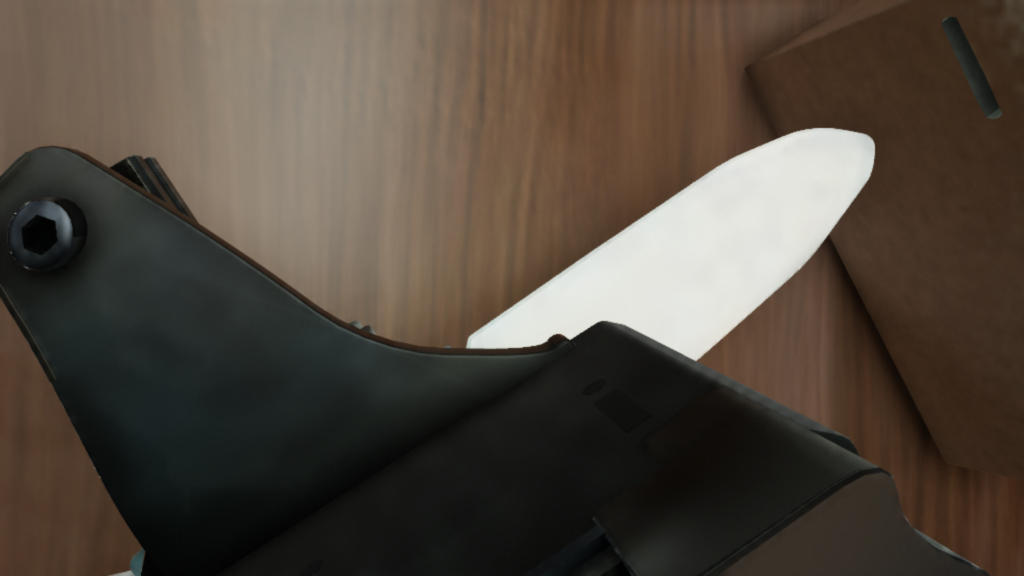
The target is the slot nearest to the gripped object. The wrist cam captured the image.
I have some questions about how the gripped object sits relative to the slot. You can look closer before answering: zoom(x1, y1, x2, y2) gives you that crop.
zoom(504, 0, 1024, 520)
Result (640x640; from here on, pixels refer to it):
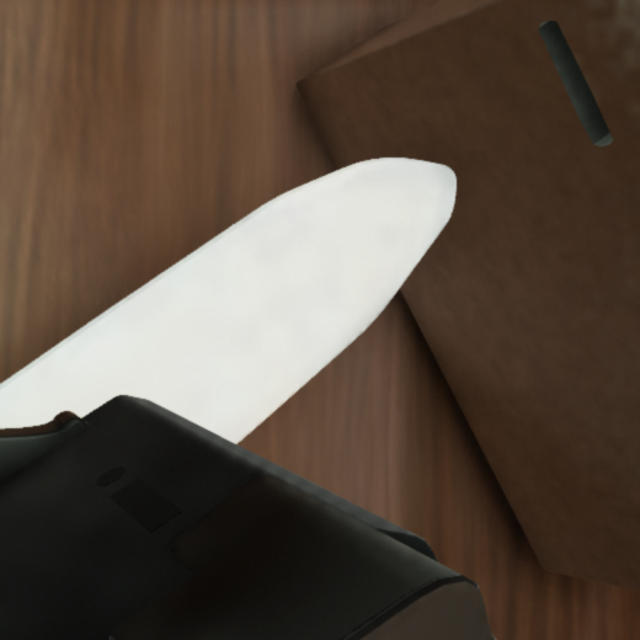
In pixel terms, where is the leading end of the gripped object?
(453, 174)
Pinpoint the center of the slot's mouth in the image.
(575, 84)
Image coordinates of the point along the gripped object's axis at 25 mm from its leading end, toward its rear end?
(320, 263)
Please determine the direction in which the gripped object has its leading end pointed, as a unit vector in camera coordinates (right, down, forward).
[0.83, -0.53, 0.18]
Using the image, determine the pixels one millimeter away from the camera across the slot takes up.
5.5
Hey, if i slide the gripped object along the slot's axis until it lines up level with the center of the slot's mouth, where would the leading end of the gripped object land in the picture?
(575, 89)
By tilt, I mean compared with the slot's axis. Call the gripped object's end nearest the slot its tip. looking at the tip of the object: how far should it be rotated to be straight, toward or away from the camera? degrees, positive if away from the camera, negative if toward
+6°
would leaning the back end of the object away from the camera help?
no
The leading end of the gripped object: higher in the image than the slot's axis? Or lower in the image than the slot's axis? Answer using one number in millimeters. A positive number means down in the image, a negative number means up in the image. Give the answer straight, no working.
0.6
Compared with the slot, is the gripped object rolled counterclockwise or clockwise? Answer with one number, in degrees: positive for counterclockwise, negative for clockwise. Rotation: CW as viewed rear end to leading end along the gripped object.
3
